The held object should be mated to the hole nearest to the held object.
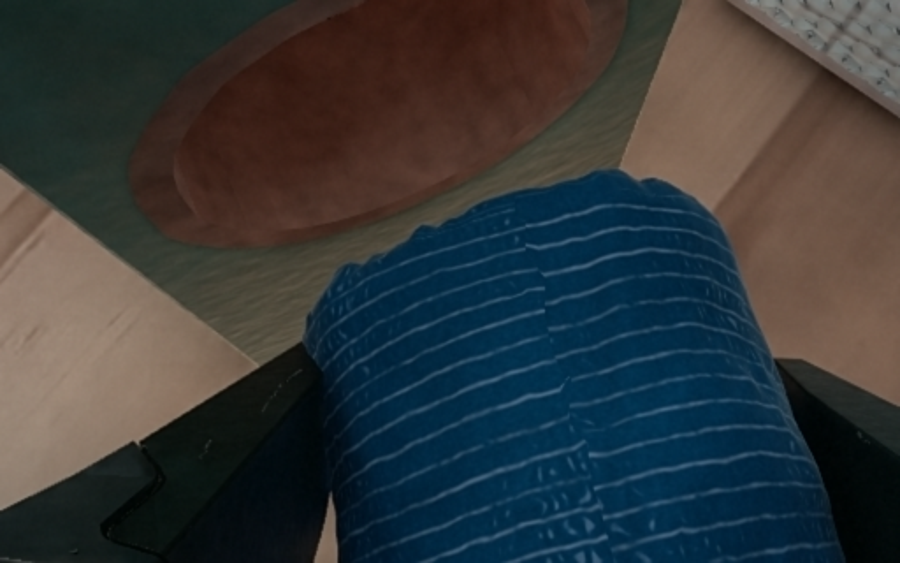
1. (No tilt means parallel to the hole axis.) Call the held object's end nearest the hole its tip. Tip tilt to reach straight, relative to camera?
10.4° toward the camera.

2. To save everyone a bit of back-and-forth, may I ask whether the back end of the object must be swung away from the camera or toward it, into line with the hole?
Away

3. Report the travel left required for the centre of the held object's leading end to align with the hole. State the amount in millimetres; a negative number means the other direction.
5.0

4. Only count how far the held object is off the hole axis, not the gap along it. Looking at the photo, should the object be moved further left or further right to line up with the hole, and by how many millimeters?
Further left, 5.0 mm

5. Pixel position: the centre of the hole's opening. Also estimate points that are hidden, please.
(390, 120)

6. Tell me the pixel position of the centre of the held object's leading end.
(507, 275)

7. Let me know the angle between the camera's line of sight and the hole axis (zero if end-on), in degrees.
64.9

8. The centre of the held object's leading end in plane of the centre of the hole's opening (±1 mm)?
No

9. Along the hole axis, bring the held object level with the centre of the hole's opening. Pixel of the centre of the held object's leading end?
(428, 104)

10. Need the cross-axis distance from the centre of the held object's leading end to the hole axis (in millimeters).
5.1
